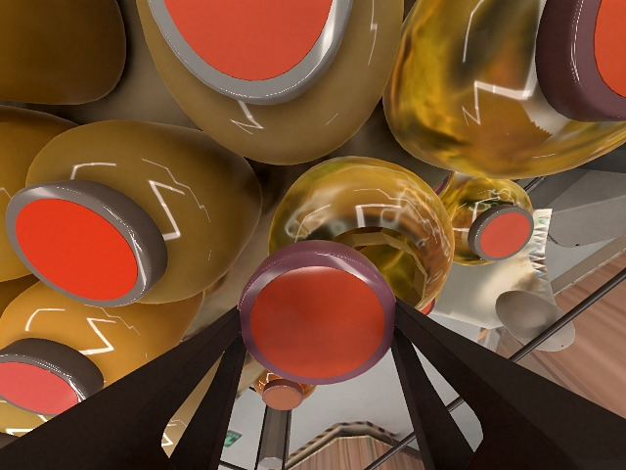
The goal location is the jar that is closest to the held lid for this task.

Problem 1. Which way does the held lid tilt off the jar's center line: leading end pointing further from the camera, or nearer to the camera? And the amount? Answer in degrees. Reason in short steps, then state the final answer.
If it were straight, the held lid would be seen about 42° from end-on
It's seen about 35° from end-on
Its back end leans 42 - 35 = 7° nearer to the camera, so its leading end points further from the camera
=> 7° further

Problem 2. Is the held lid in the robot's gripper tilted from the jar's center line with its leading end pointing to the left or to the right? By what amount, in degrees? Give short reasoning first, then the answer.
Leading end at (317, 306)
10 mm back along its center line: (317, 319)
If it were straight, that would be at (317, 321)
The difference has a component of 0.5 px to the right
At about 2.12 px/mm, that's 0.5 / 2.12 = 0.2 mm
Its back end leans asin(0.2 / 10) = 1° that way, so its leading end points to the left
=> 1° left

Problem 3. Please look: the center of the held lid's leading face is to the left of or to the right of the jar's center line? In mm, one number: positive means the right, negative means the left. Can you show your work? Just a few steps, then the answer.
Leading end at (317, 306), jar at (370, 291)
Gap along the axis ≈ 11.6 mm
Pushed straight on, it lands at (316, 291)
Its miss has a component of 53.0 px to the left
Scale that way ≈ 1.8 px/mm
Offset = 53.0 / 1.8 = 29.4 mm
=> -29.4
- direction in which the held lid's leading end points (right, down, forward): [0.01, -0.29, 0.96]
